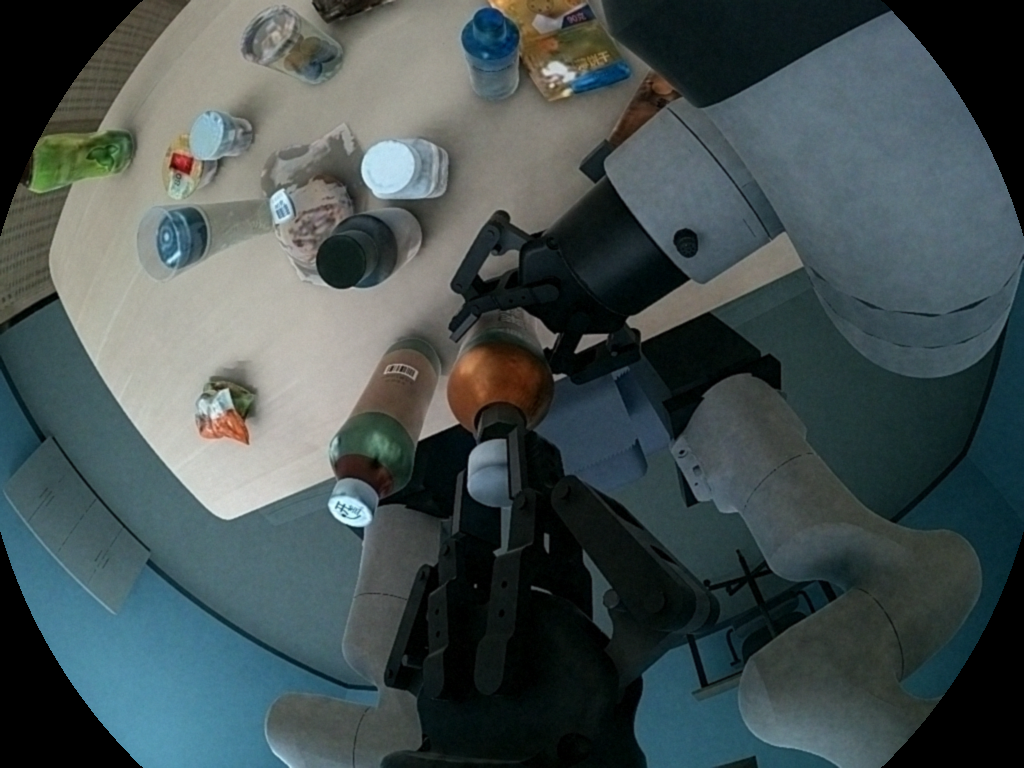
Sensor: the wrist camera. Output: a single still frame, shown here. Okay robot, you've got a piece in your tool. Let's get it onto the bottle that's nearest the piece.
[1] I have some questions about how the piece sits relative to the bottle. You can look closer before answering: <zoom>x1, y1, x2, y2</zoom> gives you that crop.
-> <zoom>440, 390, 550, 500</zoom>
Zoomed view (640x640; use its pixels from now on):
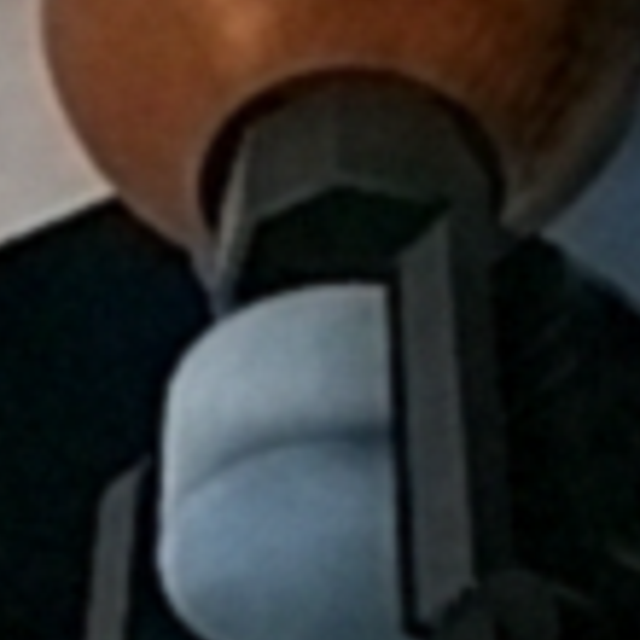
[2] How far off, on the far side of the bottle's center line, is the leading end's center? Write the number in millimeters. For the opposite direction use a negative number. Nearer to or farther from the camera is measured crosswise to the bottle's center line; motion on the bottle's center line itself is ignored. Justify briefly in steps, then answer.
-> Leading end at (352, 408), bottle at (354, 285)
Gap along the axis ≈ 16.1 mm
Pushed straight on, it lands at (353, 283)
Its miss has a component of 1.3 px nearer to the camera
Scale that way ≈ 9.08 px/mm
Offset = 1.3 / 9.08 = 0.1 mm
=> -0.1
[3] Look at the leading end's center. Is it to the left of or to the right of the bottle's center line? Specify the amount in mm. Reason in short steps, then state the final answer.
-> Leading end at (352, 408), bottle at (354, 285)
Gap along the axis ≈ 16.1 mm
Pushed straight on, it lands at (353, 283)
Its miss has a component of 1.8 px to the left
Scale that way ≈ 11.65 px/mm
Offset = 1.8 / 11.65 = 0.2 mm
=> left, 0.2 mm
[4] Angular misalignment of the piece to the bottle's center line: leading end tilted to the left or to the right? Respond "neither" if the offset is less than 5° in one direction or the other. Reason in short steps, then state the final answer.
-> Leading end at (352, 408)
10 mm back along its center line: (355, 504)
If it were straight, that would be at (352, 495)
The difference has a component of 3.5 px to the right
At about 13.1 px/mm, that's 3.5 / 13.1 = 0.3 mm
Its rear end leans asin(0.3 / 10) = 2° that way, so its leading end points to the left
=> neither
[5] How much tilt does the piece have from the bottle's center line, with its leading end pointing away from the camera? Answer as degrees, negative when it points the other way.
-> -6
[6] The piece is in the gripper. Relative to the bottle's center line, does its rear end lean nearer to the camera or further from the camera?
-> further
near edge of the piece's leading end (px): (353, 276)
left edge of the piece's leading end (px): (167, 410)
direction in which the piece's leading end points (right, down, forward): [-0.05, -0.59, 0.81]
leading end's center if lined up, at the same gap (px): (354, 409)
